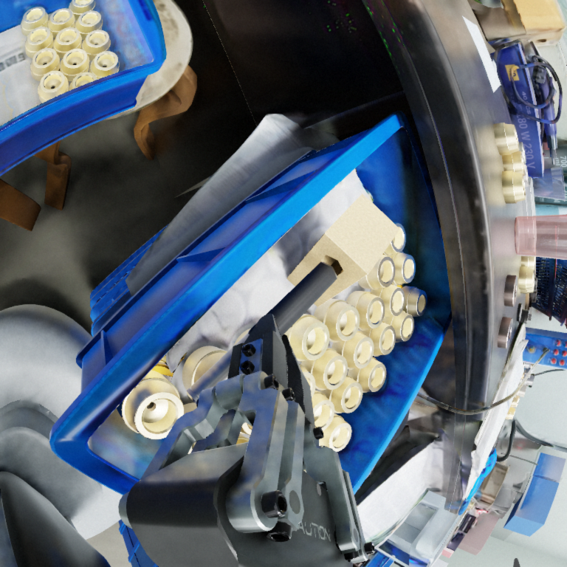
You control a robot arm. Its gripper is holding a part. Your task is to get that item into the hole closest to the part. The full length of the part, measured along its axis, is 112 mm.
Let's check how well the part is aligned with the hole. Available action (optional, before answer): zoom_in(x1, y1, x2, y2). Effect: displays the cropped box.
zoom_in(240, 220, 370, 350)
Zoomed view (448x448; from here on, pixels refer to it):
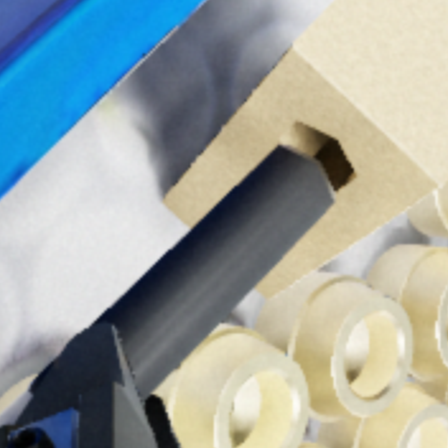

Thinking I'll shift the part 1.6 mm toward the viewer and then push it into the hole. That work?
Not yet. That move goes the wrong way. Tilt the part's rear end 3.6° to the right, pivoting on its leading end. Shift the part 1.6 mm away from the viewer. Then guide it straight in.
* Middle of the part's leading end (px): [304, 175]
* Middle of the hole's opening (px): [317, 157]
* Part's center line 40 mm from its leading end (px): [161, 317]
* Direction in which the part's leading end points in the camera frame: [0.66, -0.62, 0.42]
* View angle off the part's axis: 57.1°
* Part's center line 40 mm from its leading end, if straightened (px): [171, 329]
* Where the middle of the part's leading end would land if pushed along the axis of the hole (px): [321, 154]
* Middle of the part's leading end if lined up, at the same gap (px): [300, 177]
